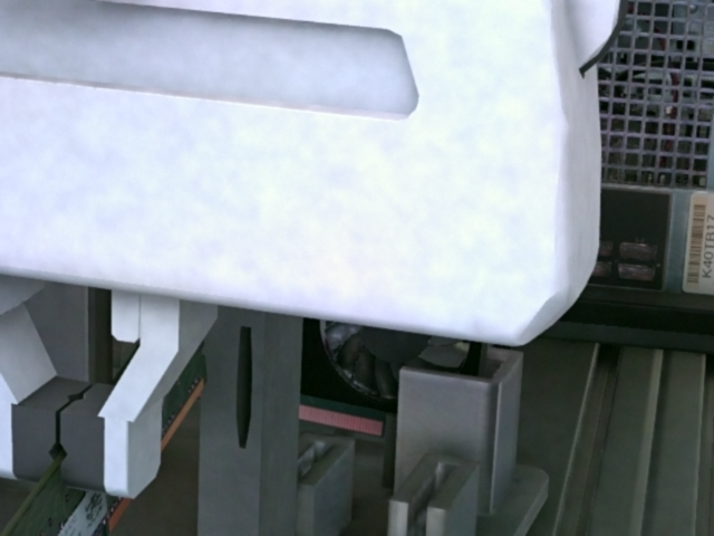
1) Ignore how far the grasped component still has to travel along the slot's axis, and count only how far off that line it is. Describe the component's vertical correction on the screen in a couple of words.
Move it down

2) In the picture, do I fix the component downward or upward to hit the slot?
Fix it downward in the picture.

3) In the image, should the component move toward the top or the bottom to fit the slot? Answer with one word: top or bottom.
bottom

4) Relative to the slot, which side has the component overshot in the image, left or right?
Left

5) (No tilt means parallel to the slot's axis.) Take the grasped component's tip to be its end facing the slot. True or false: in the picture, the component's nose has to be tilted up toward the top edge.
False

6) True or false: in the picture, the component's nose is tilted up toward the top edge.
True
